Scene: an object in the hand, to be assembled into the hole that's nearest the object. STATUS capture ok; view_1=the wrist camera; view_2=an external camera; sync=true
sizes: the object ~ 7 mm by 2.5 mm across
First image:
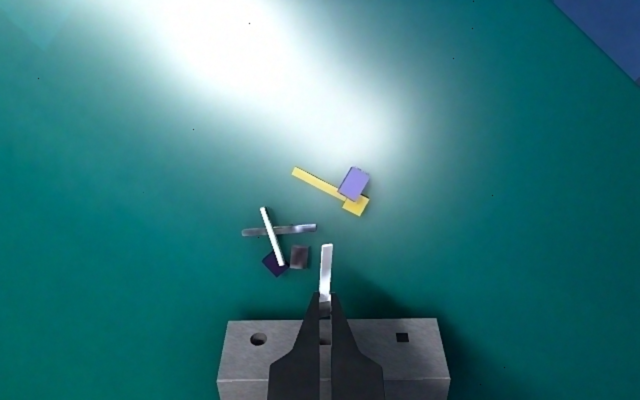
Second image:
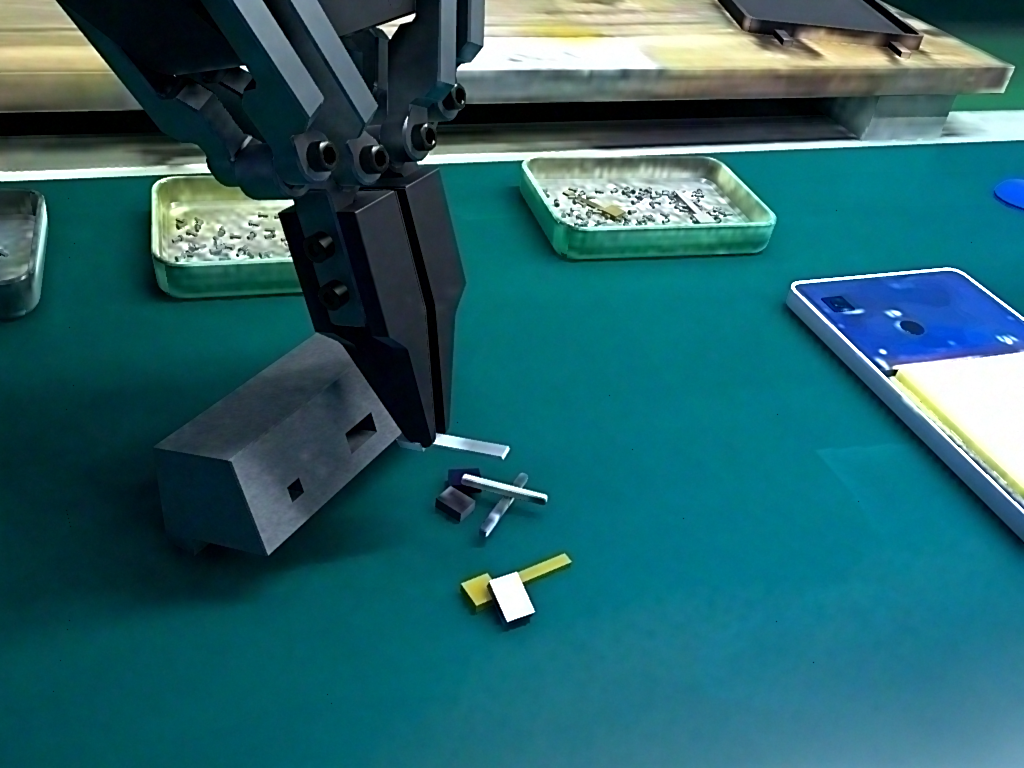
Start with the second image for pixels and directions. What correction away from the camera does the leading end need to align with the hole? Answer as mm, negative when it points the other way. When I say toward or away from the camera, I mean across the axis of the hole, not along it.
-1

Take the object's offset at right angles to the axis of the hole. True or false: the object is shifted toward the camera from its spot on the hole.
False

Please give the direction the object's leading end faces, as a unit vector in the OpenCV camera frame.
[-0.82, -0.11, 0.56]

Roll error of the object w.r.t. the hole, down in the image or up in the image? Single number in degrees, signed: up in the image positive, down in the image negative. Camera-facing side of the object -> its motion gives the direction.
-16.4

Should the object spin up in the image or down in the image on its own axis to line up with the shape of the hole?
up

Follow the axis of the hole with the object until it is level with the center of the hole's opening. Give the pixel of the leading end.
(366, 427)

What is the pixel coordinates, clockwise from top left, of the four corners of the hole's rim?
(345, 433), (371, 411), (377, 431), (351, 454)

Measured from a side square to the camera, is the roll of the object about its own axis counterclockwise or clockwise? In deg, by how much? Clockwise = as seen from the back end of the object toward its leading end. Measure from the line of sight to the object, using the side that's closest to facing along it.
35.7 degrees clockwise

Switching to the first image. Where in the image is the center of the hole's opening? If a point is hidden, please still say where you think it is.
(330, 338)

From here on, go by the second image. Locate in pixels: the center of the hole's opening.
(361, 432)

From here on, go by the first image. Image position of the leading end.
(323, 313)

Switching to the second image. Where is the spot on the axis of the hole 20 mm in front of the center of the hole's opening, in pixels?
(429, 442)

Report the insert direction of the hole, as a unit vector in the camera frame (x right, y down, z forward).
[-0.86, -0.08, 0.51]

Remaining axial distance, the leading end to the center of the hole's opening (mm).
12 mm

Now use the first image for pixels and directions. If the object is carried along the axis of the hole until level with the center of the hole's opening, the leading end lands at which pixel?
(324, 339)

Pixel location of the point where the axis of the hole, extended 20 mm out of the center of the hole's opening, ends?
(329, 295)

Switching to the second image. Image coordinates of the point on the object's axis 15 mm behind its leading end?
(456, 441)

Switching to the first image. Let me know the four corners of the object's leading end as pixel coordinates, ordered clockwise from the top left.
(312, 313), (332, 309), (335, 314), (314, 318)

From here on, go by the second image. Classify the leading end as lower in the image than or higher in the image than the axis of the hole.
higher

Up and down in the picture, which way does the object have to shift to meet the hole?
Down

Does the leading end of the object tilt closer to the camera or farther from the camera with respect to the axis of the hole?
farther

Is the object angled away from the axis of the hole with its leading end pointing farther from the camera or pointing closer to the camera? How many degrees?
3.2 degrees farther

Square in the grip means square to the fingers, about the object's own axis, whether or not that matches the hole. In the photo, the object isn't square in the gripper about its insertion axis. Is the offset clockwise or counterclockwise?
Counterclockwise

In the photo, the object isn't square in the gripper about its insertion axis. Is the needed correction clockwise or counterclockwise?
Clockwise

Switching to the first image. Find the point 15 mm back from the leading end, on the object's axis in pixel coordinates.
(325, 279)

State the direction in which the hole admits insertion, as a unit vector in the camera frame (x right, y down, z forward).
[0.02, 0.82, 0.57]

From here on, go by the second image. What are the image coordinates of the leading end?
(406, 432)
